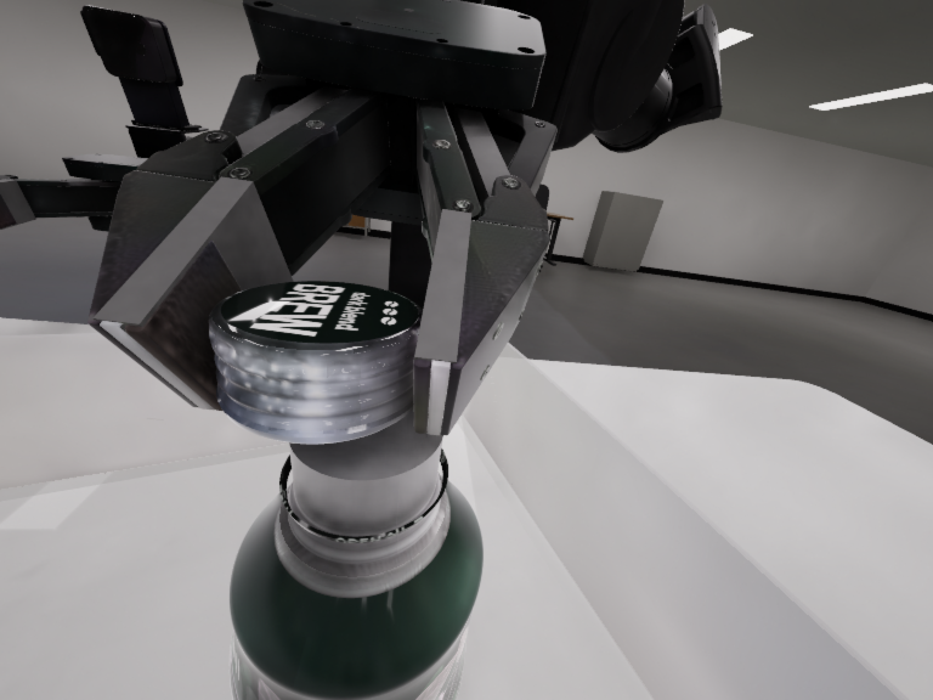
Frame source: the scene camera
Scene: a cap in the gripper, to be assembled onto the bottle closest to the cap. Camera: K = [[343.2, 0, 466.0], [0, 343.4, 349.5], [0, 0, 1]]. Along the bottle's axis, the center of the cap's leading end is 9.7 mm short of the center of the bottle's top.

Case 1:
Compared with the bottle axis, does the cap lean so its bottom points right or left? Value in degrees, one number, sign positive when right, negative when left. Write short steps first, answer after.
Bottom at (331,387)
10 mm back along its center line: (330,343)
If it were straight, that would be at (330,344)
The difference has a component of 0.0 px left
At about 5.44 px/mm, that's 0.0 / 5.44 = 0.0 mm
Its top leans asin(0.0 / 10) = 0° that way
Answer: 0

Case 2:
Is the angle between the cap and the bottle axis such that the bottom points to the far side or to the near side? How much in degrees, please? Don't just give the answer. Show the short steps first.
If it were straight, the cap would be seen about 57° from end-on
It's seen about 58° from end-on
Its top leans 58 - 57 = 1° to the far side, so its bottom points to the near side
Answer: 1 degree to the near side

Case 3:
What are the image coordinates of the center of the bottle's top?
(370,422)

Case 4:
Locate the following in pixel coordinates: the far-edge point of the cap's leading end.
(335,347)

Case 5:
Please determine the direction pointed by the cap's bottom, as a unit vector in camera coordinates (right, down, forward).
[-0.14, 0.90, 0.42]

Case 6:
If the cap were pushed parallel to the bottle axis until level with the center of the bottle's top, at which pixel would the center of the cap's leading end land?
(332,423)
